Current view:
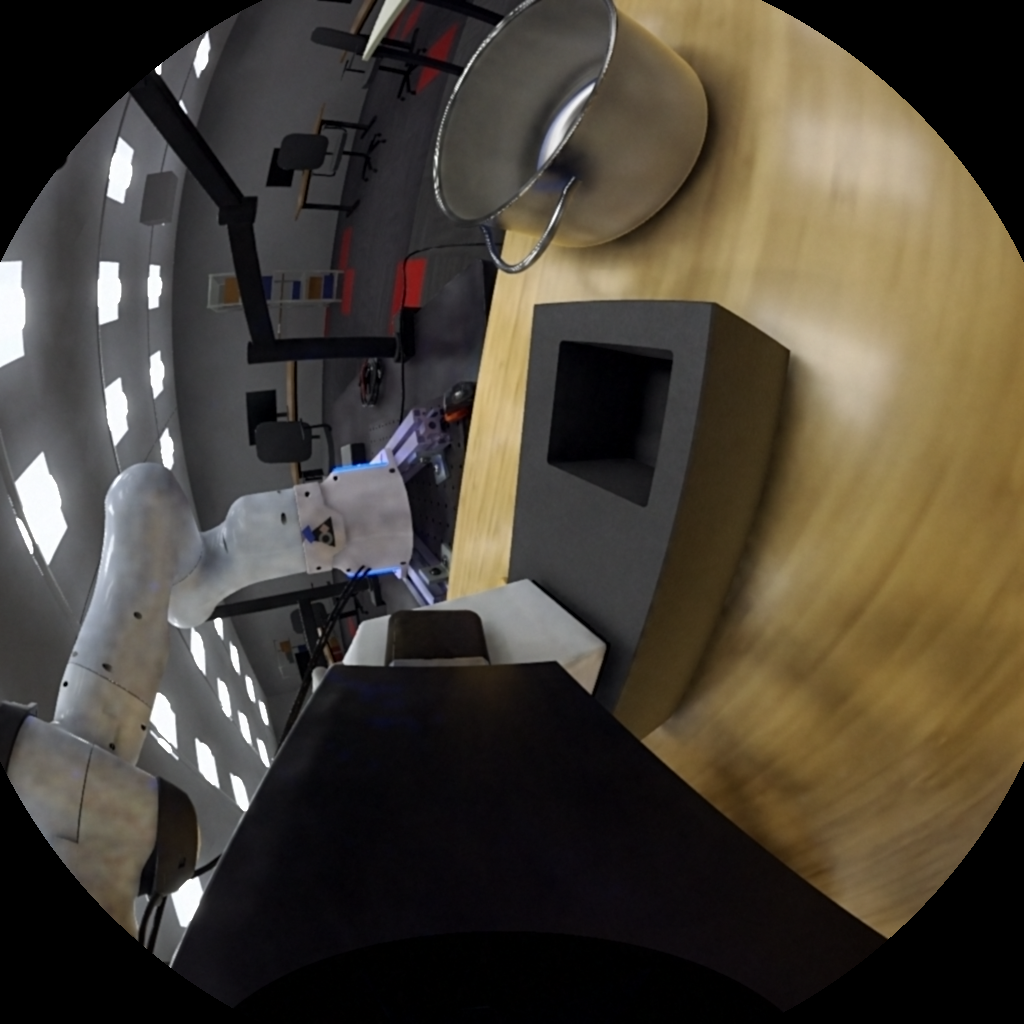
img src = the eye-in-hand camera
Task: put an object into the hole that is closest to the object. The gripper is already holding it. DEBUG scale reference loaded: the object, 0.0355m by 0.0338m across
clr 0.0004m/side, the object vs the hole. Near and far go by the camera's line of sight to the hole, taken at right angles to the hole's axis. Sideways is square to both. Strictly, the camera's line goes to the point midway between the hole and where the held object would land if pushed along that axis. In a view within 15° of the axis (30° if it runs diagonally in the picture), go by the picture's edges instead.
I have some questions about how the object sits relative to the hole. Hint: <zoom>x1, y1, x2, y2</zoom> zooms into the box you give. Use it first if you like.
<zoom>480, 480, 750, 750</zoom>
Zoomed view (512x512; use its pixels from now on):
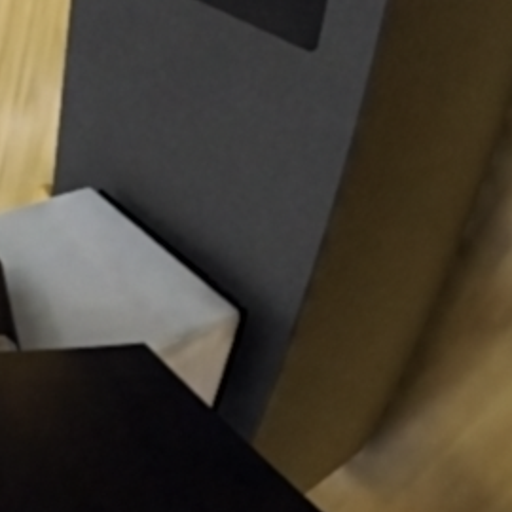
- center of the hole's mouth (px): (150, 324)
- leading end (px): (142, 326)
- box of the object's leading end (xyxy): [69, 183, 243, 464]
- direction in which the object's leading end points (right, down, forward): [0.84, -0.14, 0.53]
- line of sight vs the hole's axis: 56.8 deg
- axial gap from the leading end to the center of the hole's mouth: 4.6 mm

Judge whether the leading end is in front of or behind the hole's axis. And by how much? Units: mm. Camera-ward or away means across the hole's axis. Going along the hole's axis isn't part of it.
in front, 4.6 mm

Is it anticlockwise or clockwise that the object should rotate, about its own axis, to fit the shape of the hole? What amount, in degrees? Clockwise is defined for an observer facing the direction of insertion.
anticlockwise, 0.2 deg

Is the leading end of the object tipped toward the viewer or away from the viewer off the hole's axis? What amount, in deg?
toward, 0.3 deg
